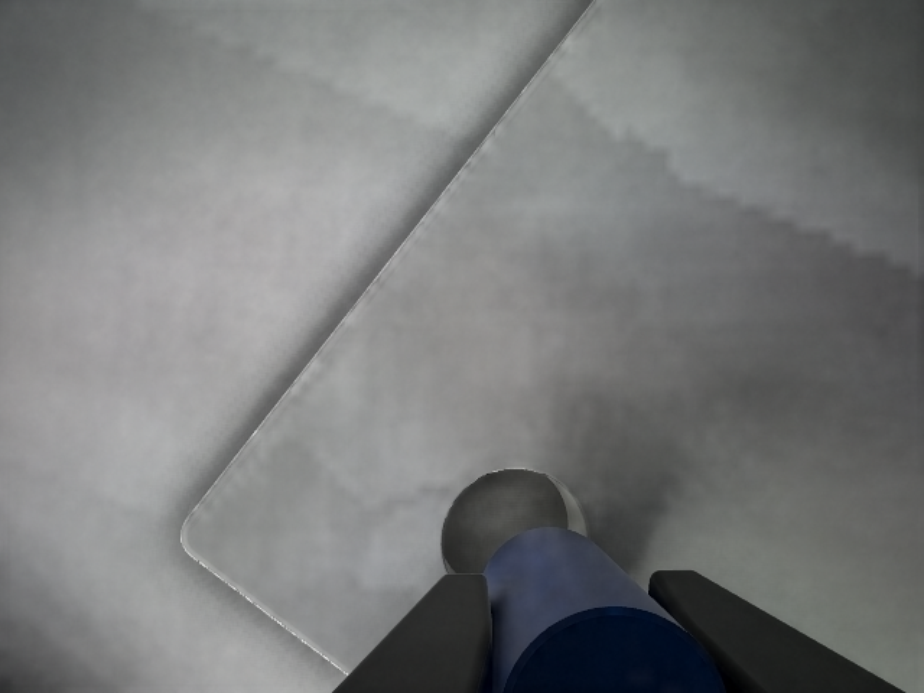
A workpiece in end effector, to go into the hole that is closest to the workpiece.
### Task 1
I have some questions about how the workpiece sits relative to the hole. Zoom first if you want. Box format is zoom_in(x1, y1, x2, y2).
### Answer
zoom_in(320, 303, 710, 693)
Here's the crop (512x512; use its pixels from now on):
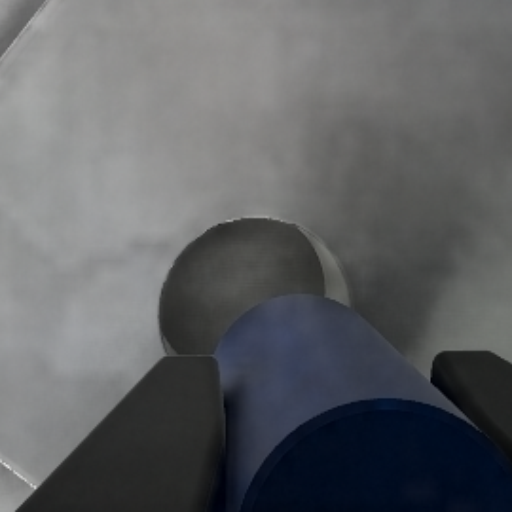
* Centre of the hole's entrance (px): (255, 314)
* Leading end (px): (300, 387)
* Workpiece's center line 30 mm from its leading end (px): (343, 469)
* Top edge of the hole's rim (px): (255, 217)
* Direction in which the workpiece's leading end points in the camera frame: [-0.01, 0.05, 1.00]
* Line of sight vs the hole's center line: 11 deg
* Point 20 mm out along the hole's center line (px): (288, 357)
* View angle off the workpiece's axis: 11 deg

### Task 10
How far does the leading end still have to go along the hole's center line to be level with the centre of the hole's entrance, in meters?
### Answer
Hard to tell when looking along the axis: about 0.0000 to 0.0140 m. A look from the side would settle it.
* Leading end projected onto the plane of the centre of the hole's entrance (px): (296, 381)
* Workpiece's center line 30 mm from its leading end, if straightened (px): (369, 483)

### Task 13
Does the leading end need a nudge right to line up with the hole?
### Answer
No

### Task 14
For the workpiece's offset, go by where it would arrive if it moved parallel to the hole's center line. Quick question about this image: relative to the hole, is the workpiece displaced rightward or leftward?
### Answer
It's displaced rightward.

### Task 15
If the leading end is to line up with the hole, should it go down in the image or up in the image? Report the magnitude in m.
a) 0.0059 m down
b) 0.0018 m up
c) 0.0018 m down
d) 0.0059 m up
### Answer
d

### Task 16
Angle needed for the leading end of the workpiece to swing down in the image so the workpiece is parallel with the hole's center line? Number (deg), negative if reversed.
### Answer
-2

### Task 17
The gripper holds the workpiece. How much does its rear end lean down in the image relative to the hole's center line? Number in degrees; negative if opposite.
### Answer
-2

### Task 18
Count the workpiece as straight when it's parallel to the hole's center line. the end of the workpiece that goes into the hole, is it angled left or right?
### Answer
right

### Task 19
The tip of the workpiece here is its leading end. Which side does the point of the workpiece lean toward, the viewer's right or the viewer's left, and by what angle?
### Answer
The viewer's right, 3°
